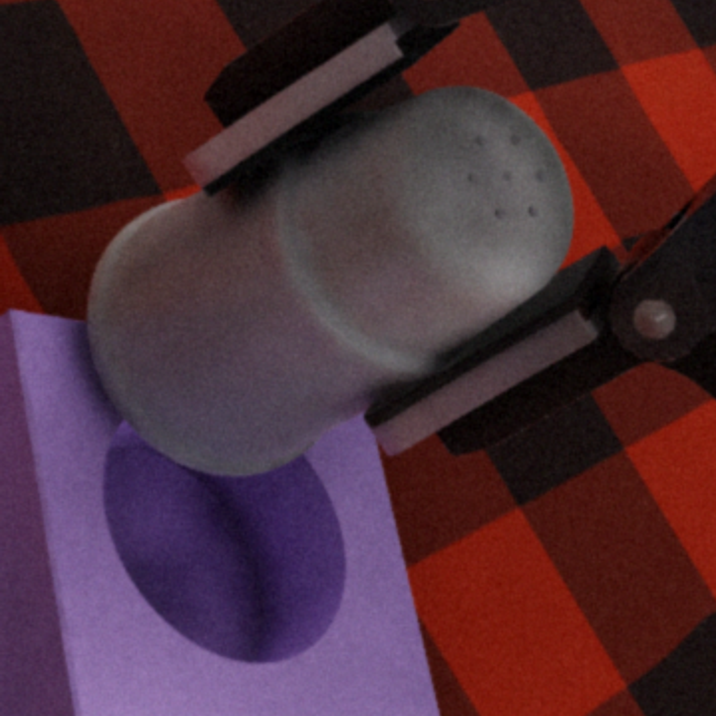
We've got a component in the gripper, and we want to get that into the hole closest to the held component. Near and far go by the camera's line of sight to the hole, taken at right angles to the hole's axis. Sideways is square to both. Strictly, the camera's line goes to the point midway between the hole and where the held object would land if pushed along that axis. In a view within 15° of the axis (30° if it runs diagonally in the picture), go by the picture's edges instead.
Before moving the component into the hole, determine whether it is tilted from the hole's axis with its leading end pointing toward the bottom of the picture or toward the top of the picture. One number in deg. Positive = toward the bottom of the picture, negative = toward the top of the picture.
-5

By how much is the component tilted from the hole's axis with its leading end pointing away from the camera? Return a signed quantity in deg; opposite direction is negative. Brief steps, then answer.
Leading end at (215, 339)
50 mm back along its center line: (405, 234)
If it were straight, that would be at (433, 176)
The difference has a component of 47.7 px nearer to the camera
At about 4.37 px/mm, that's 47.7 / 4.37 = 10.9 mm
Its back end leans asin(10.9 / 50) = 13° that way, so its leading end points further from the camera
Answer: 13

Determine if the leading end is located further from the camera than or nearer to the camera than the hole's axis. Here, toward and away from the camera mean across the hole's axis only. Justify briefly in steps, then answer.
Leading end at (215, 339), hole at (229, 523)
Gap along the axis ≈ 6.2 mm
Pushed straight in, it lands at (190, 357)
Its miss has a component of 65.1 px further from the camera
Scale that way ≈ 4.7 px/mm
Offset = 65.1 / 4.7 = 13.9 mm
Answer: Further

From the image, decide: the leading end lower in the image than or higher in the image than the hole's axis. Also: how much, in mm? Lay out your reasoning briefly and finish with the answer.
Leading end at (215, 339), hole at (229, 523)
Gap along the axis ≈ 6.2 mm
Pushed straight in, it lands at (190, 357)
Its miss has a component of 158.1 px toward the top of the picture
Scale that way ≈ 6.69 px/mm
Offset = 158.1 / 6.69 = 23.6 mm
Answer: Higher, 23.6 mm
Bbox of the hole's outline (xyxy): [103, 390, 345, 663]
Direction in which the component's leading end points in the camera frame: [-0.61, 0.27, 0.75]
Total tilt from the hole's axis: 14°
